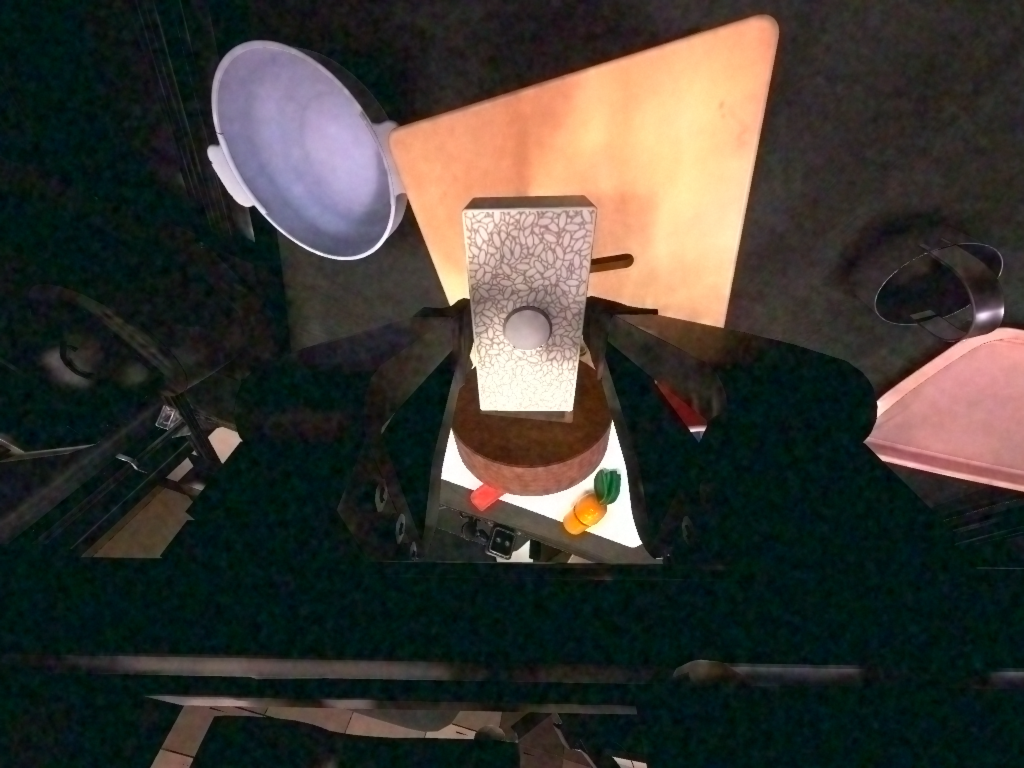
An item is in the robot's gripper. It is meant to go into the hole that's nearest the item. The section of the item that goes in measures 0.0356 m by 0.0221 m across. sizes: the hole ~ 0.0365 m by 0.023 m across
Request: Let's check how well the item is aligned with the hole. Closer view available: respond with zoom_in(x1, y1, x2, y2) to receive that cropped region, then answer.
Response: zoom_in(320, 150, 790, 620)
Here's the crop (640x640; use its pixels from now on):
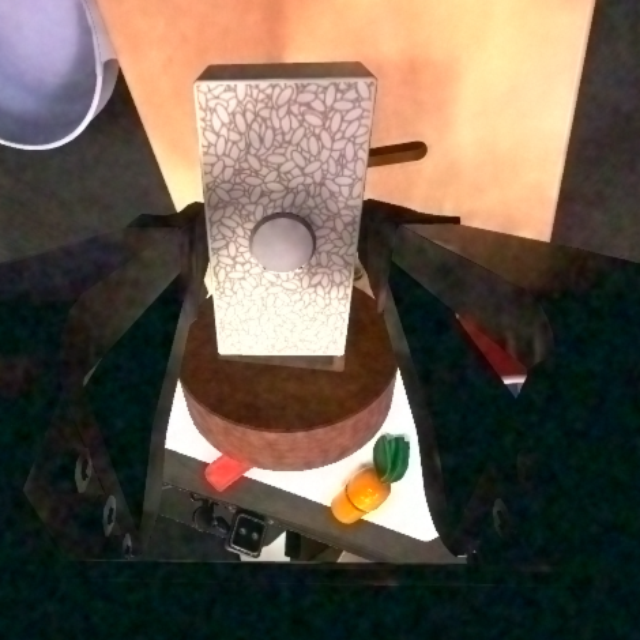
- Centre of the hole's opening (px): (285, 337)
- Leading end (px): (280, 332)
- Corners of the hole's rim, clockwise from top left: (243, 312), (338, 320), (332, 365), (228, 355)
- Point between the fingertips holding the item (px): (282, 212)
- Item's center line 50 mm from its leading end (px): (283, 165)
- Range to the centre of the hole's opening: 17.0 cm
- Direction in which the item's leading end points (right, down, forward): [0.01, 0.81, 0.58]
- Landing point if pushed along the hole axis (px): (283, 379)
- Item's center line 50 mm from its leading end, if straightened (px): (270, 174)

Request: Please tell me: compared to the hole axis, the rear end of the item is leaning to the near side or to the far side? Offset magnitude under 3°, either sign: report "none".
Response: Far side

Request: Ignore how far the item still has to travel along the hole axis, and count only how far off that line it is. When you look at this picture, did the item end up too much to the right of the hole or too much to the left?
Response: left

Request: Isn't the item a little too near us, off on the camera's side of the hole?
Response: Yes

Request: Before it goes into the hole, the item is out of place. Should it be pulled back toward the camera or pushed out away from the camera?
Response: Pushed out

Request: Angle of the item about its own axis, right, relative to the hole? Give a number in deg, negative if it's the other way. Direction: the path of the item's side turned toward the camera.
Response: 10

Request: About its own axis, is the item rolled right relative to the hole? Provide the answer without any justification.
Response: Yes
